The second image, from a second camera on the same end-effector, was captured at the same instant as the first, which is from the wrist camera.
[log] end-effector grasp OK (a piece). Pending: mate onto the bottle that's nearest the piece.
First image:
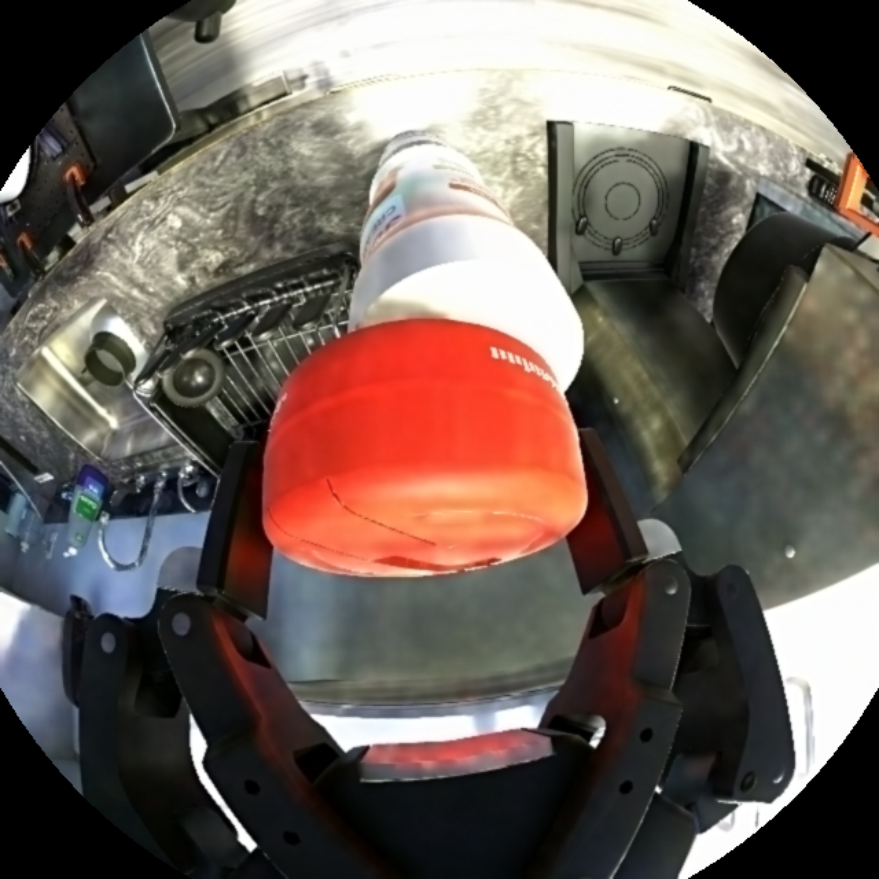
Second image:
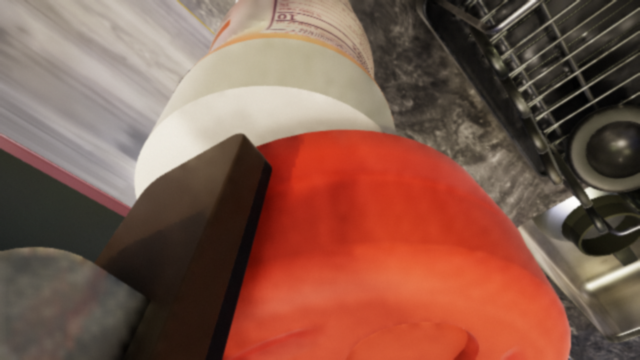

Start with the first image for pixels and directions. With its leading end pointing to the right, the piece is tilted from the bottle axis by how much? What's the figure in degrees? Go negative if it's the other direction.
+1

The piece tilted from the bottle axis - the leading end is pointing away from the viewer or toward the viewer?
Toward

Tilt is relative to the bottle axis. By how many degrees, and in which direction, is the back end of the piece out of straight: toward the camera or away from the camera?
5°, away from the camera

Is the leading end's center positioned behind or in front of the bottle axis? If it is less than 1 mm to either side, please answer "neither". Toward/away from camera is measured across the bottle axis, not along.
Behind

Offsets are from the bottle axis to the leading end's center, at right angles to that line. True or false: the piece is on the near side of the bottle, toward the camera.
False
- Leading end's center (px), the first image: [417, 430]
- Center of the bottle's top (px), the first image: [466, 375]
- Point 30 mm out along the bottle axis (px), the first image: [487, 472]
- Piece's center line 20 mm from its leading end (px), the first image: [423, 503]
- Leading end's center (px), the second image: [332, 265]
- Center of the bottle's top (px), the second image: [275, 209]
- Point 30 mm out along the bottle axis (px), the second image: [262, 317]
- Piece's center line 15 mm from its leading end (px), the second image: [341, 320]
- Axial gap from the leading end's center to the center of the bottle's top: 12 mm
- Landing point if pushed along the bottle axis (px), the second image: [330, 230]
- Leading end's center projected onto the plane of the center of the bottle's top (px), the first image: [415, 397]

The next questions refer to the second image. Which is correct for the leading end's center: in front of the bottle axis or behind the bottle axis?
Behind

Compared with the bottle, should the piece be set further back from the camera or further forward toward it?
Further forward
